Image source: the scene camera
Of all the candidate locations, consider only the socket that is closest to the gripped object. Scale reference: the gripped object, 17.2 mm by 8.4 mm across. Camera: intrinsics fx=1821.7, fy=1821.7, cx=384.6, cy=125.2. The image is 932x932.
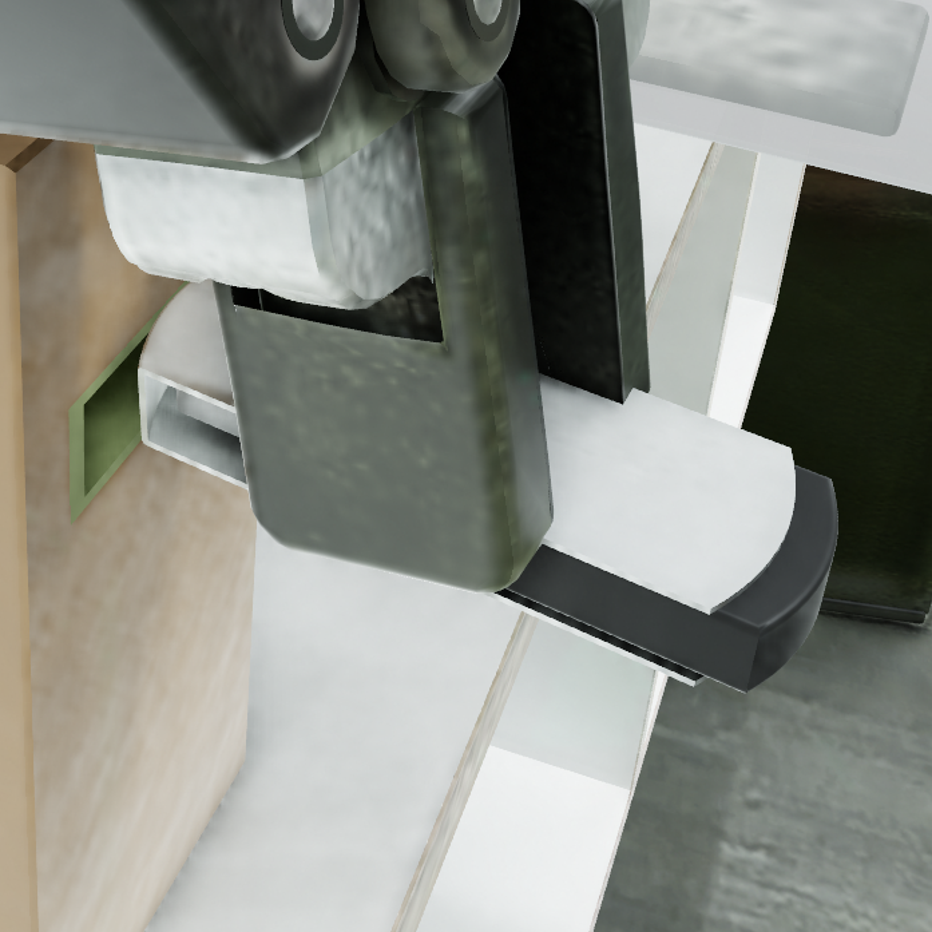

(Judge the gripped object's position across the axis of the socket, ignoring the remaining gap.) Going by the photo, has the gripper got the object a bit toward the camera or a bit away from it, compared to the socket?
A bit toward the camera, 4.6 mm.
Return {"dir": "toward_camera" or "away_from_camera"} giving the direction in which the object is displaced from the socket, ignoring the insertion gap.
{"dir": "toward_camera"}
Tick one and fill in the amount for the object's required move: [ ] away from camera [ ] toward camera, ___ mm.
Away from camera, 4.6 mm
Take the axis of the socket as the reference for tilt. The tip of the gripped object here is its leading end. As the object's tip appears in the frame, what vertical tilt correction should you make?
Tip tilted down
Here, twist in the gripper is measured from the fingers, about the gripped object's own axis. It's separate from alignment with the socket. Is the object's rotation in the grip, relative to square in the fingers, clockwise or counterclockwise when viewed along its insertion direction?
Counterclockwise
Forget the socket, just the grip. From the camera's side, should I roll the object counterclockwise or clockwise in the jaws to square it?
clockwise
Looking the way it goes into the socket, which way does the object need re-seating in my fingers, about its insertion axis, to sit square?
Clockwise
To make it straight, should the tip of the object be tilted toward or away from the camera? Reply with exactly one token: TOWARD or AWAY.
TOWARD
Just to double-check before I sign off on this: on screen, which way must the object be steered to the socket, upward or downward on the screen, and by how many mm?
Downward, 5.5 mm
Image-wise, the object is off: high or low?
High
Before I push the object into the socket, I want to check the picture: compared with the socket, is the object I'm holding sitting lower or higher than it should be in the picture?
higher
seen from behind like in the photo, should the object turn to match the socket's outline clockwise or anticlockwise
clockwise
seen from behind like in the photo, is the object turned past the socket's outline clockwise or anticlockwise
anticlockwise
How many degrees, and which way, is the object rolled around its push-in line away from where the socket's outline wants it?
7° counterclockwise.
